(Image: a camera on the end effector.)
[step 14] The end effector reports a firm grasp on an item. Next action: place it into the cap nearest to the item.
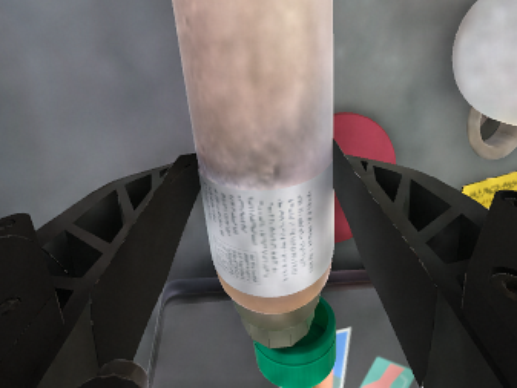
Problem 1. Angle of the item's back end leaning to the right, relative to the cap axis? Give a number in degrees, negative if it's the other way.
0

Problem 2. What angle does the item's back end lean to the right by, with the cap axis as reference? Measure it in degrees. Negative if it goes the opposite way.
0

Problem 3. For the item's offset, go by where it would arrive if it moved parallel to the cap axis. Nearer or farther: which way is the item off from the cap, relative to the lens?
Nearer

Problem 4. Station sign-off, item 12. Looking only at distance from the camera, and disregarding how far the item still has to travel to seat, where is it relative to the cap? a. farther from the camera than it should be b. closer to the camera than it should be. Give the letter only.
b

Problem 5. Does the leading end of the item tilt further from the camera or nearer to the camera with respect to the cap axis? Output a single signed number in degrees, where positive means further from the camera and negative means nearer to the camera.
+14

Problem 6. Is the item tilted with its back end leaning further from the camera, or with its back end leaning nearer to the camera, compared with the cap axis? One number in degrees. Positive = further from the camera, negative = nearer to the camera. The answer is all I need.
-14
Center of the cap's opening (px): (292, 316)
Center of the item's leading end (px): (277, 308)
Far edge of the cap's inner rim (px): (290, 291)
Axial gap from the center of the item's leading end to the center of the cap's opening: 7 mm
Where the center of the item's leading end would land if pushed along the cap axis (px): (278, 321)
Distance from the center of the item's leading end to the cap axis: 8 mm
